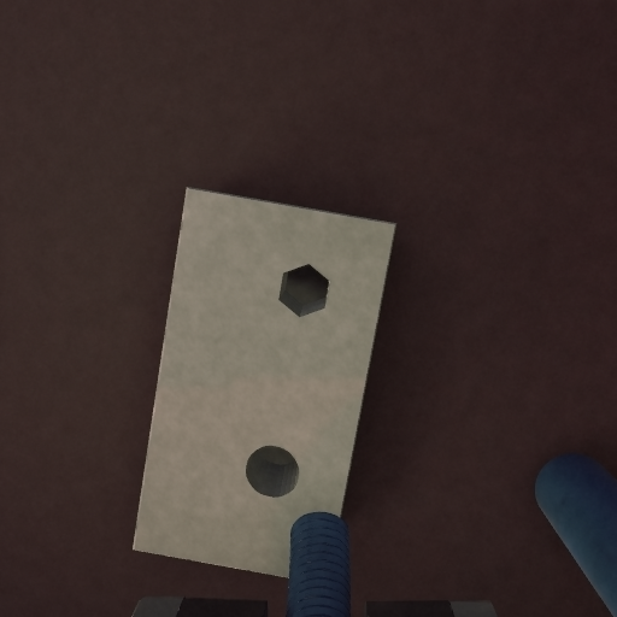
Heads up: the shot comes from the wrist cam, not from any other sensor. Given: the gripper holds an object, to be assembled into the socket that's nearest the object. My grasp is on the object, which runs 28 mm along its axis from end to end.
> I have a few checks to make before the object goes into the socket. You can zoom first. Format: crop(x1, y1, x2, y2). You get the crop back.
crop(170, 287, 500, 617)
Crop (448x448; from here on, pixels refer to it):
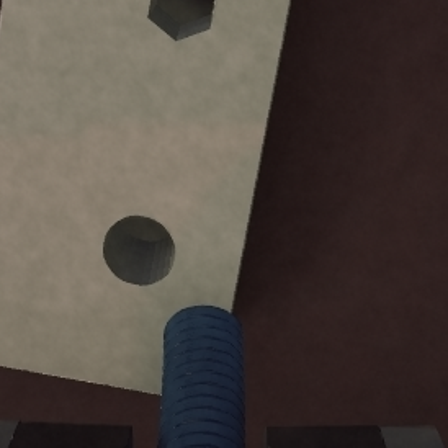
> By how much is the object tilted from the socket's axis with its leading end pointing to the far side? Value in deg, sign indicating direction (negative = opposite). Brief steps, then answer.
If it were straight, the object would be seen about 24° from end-on
It's seen about 48° from end-on
Its rear end leans 48 - 24 = 24° to the far side, so its leading end points to the near side
Answer: -24
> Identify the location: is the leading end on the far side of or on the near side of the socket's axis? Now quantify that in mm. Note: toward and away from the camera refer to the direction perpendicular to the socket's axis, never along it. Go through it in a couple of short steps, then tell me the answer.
Leading end at (203, 328), socket at (139, 250)
Gap along the axis ≈ 27.8 mm
Pushed straight in, it lands at (207, 235)
Its miss has a component of 24.9 px to the near side
Scale that way ≈ 7.44 px/mm
Offset = 24.9 / 7.44 = 3.3 mm
Answer: near side, 3.3 mm
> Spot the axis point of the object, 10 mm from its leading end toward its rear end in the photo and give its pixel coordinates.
(200, 413)
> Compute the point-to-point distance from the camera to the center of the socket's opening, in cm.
12.8 cm
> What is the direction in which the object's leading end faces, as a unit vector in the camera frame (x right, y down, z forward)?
[0.05, -0.51, 0.86]
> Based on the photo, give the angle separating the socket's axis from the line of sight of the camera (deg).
21°
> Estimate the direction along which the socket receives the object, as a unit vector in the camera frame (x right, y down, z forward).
[0.03, -0.13, 0.99]
